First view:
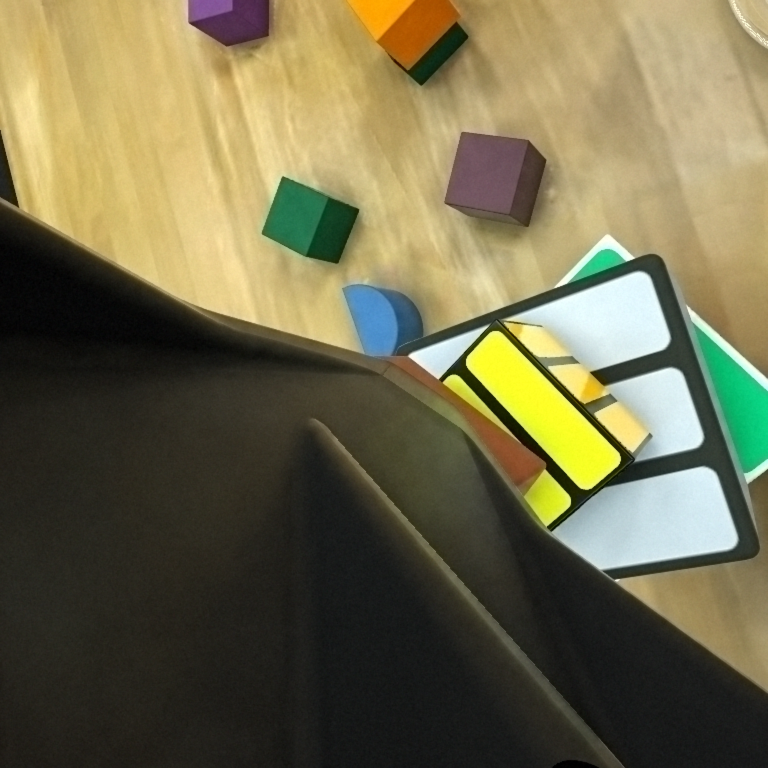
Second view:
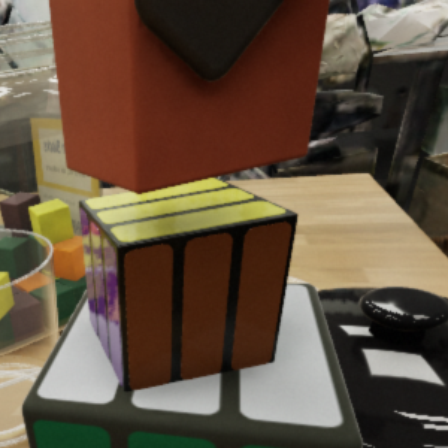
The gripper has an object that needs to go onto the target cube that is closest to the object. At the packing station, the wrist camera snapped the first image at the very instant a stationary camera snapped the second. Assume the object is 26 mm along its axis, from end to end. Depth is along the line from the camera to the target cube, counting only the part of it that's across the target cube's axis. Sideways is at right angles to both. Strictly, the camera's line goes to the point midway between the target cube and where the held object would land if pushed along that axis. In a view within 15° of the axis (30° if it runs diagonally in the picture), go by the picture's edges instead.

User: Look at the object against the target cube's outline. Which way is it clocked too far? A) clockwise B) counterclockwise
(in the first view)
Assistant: B

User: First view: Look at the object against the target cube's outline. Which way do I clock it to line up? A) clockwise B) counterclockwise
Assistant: A

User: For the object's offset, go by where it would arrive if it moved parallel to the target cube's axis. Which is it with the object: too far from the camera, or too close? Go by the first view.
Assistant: Too far from the camera, 8.2 mm.
